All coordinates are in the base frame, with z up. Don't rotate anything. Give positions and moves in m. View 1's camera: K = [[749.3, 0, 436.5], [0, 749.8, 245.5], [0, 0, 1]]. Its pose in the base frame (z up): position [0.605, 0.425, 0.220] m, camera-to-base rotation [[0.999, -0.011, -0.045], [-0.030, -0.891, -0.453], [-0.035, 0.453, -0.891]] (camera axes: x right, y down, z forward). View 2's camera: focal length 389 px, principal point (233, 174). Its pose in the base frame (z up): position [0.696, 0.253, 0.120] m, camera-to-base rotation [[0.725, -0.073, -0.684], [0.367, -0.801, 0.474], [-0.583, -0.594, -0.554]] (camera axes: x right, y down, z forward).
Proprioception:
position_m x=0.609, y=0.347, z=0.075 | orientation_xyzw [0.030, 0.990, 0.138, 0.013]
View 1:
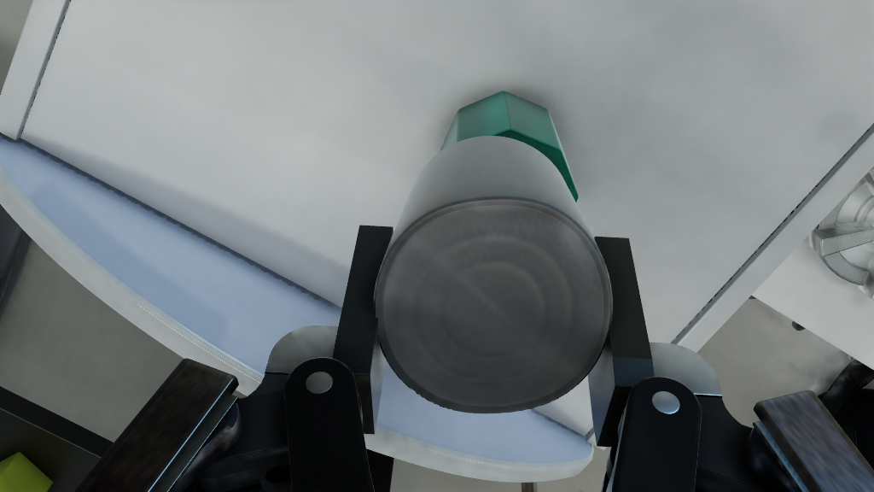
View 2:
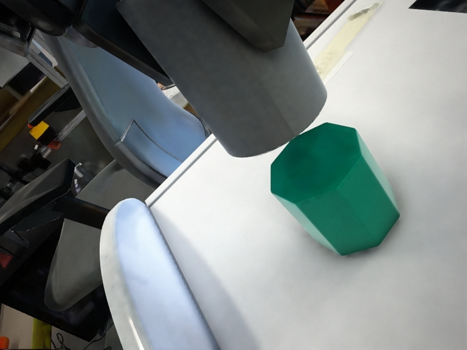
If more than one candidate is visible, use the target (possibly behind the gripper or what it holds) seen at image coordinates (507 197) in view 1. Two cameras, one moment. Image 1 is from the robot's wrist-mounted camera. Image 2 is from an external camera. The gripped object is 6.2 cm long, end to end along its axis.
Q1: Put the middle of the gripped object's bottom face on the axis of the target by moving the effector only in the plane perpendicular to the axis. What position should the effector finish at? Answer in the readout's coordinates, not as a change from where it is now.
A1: x=0.615, y=0.343, z=0.075
